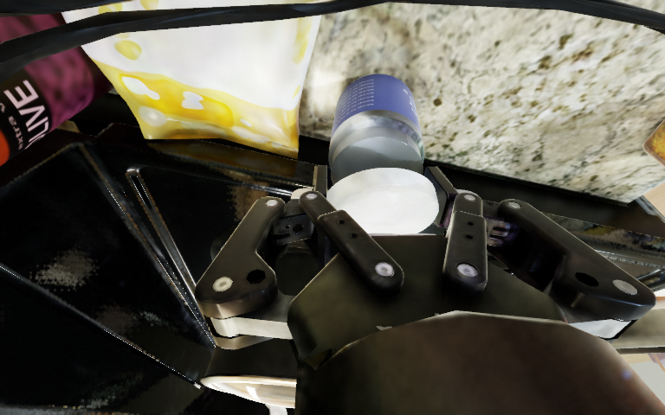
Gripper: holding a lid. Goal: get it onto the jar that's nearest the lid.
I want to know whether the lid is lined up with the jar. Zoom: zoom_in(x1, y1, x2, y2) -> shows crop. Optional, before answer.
zoom_in(300, 100, 470, 270)
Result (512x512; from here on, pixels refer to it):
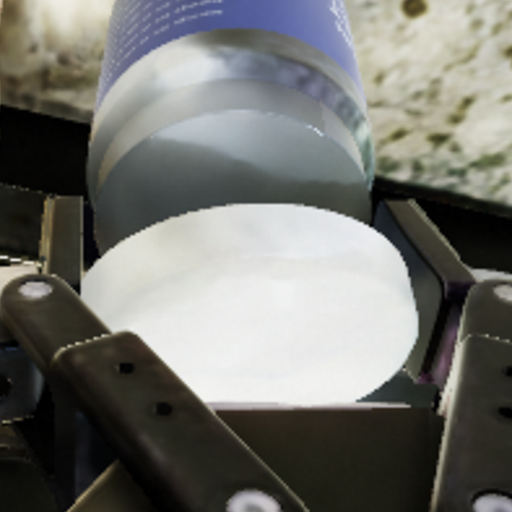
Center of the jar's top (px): (228, 231)
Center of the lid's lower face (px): (235, 313)
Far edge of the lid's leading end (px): (237, 389)
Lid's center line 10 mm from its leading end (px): (241, 356)
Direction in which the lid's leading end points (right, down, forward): [-0.01, -0.84, 0.54]
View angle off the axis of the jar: 42°
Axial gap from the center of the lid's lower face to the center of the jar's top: 19 mm
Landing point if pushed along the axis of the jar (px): (232, 247)
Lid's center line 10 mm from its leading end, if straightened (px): (237, 352)
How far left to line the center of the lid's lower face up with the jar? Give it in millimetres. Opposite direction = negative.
1
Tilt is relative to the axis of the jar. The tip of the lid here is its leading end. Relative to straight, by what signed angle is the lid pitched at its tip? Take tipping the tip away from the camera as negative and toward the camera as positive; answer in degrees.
+9°
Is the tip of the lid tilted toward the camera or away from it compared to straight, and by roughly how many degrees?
Toward the camera, 9°
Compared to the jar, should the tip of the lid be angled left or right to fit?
Right.
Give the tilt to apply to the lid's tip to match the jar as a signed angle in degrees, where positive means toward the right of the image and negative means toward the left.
+4°
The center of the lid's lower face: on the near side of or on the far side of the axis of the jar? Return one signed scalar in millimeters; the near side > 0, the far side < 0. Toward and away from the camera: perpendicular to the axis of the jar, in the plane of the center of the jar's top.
-4
